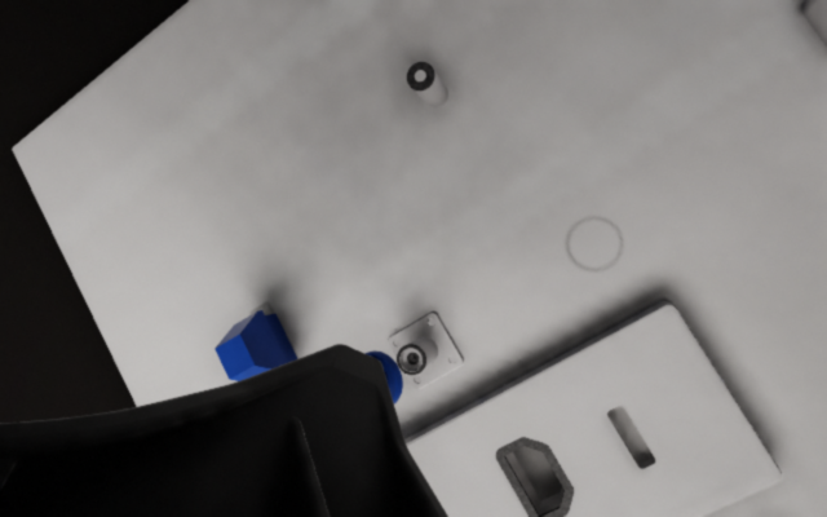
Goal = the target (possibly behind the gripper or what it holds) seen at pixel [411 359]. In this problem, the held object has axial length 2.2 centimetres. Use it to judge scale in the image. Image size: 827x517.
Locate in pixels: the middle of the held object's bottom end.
(379, 379)

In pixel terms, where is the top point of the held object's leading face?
(378, 350)

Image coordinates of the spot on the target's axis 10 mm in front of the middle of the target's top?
(400, 366)

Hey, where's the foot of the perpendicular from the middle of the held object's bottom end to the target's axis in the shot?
(396, 369)

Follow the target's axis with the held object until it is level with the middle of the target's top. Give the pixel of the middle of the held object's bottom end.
(394, 369)

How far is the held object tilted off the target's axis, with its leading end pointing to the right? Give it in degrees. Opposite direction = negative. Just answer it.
+15

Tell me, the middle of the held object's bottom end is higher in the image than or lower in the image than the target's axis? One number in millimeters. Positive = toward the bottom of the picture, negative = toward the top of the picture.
+2.7

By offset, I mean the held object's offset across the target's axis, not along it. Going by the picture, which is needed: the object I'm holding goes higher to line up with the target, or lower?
higher

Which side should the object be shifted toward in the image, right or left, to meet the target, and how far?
Right, 4.6 mm

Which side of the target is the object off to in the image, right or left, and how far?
Left, 4.6 mm
